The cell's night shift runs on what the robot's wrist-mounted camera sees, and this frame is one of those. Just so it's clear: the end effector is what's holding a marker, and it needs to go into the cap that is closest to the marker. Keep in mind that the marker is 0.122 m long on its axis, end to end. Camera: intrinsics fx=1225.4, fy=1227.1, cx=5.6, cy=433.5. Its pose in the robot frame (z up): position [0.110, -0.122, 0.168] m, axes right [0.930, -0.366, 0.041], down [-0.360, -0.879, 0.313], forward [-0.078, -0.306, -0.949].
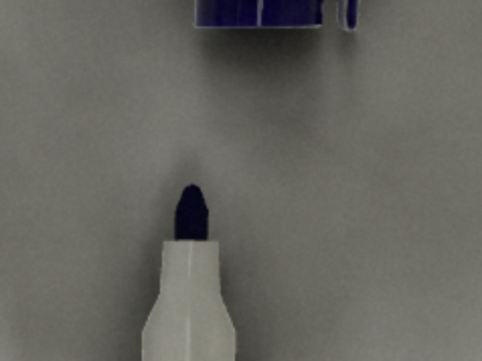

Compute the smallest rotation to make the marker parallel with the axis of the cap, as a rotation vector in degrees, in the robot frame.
[9, -4, 1]

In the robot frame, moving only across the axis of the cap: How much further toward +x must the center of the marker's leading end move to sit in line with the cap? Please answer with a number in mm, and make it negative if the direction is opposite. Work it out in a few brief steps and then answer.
Move to the right ≈ 7.4 mm, along [0.91, -0.35, 0.21]
Move further from the camera ≈ -1.8 mm, along [0.20, -0.07, -0.98]
x: 7.4 × 0.91 + -1.8 × 0.2 = 6.4 mm
Final answer: 6.4

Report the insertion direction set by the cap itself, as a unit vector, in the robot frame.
[0.35, 0.94, 0.00]

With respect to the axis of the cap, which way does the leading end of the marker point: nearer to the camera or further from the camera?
Further

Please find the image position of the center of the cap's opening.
[257, 27]

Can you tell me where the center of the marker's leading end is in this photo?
[192, 183]

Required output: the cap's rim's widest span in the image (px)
108 px

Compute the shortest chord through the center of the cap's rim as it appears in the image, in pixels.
1 px

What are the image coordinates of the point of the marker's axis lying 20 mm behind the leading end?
[188, 334]

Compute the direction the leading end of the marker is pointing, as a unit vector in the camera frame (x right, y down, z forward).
[0.00, -0.99, -0.15]

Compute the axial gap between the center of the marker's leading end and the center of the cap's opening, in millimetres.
19.5 mm
